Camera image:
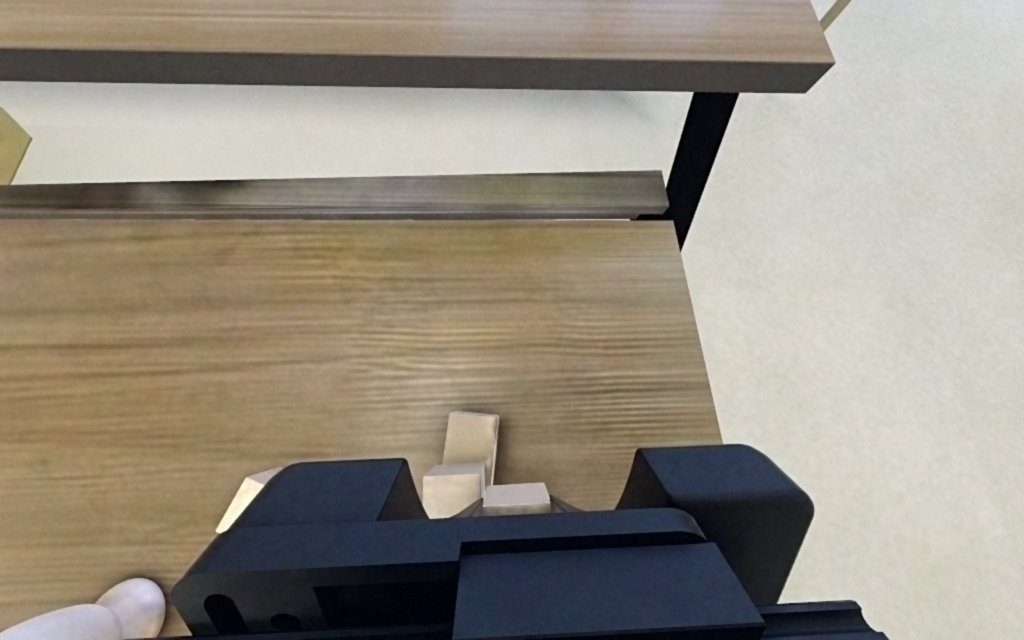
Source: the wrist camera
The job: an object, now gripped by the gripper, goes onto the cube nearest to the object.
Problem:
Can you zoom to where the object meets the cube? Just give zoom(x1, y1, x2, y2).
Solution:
zoom(340, 280, 700, 640)
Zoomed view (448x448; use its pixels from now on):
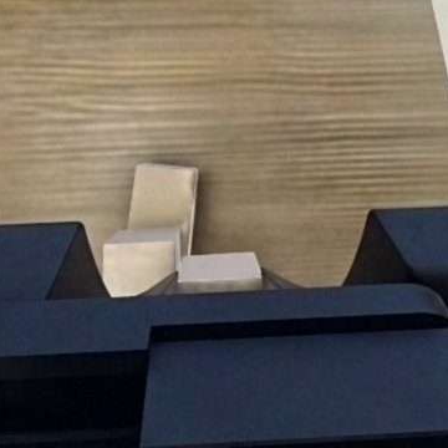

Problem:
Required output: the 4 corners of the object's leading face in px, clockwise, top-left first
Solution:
(181, 255), (254, 251), (259, 335), (183, 339)

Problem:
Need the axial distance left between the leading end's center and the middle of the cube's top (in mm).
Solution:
1.6

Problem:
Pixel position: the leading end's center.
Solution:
(219, 294)

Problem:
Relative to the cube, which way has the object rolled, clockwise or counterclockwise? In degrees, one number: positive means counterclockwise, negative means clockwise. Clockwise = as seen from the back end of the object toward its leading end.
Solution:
0

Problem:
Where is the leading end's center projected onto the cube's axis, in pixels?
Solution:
(138, 284)

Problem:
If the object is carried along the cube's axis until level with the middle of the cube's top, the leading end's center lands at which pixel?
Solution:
(219, 293)

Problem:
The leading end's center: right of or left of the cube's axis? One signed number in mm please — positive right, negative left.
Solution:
31.8

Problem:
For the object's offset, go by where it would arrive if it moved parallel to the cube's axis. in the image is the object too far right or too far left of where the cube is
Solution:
too far right

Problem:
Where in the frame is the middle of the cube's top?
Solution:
(139, 282)
